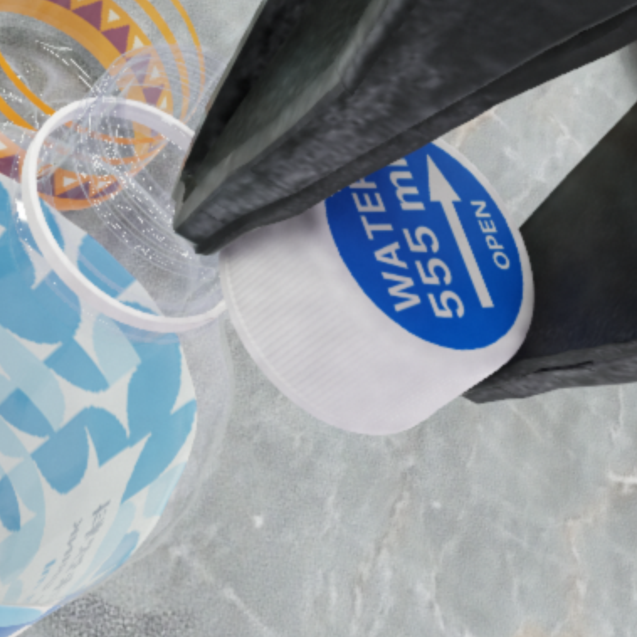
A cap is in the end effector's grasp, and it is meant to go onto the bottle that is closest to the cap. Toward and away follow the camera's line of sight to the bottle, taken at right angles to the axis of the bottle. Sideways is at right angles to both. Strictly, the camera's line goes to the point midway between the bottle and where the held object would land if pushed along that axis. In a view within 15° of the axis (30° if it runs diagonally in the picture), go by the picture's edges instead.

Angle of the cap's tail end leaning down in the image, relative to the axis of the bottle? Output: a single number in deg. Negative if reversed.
-0.4
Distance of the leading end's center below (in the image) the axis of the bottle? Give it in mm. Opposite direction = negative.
+22
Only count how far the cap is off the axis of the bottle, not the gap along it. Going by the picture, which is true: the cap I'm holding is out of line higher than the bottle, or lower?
lower
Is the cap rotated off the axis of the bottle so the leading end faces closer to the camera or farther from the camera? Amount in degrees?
0.1° farther
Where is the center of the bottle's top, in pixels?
[214, 142]
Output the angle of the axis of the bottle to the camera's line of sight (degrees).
47.8
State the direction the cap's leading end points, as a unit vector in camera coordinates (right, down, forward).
[-0.52, 0.42, 0.74]
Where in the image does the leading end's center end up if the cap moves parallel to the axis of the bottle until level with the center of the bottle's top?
[334, 307]
